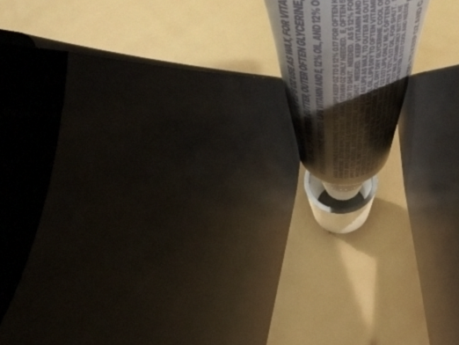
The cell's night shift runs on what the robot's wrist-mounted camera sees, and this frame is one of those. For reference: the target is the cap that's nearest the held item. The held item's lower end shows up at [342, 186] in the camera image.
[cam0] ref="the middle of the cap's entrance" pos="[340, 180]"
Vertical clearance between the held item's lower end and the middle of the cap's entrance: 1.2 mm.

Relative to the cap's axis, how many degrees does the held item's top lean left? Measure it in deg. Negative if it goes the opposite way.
-0.6
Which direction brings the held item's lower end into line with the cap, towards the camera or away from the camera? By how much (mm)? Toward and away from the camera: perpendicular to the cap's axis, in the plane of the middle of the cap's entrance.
Away, 1.9 mm
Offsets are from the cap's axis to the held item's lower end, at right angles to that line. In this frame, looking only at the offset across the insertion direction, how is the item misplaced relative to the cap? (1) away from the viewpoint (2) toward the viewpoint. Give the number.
2
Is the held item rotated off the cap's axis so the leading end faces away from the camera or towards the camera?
Towards
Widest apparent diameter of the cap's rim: 63 px
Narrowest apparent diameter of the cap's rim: 56 px
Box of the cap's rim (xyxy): [309, 152, 372, 208]
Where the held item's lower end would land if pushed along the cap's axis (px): [342, 188]
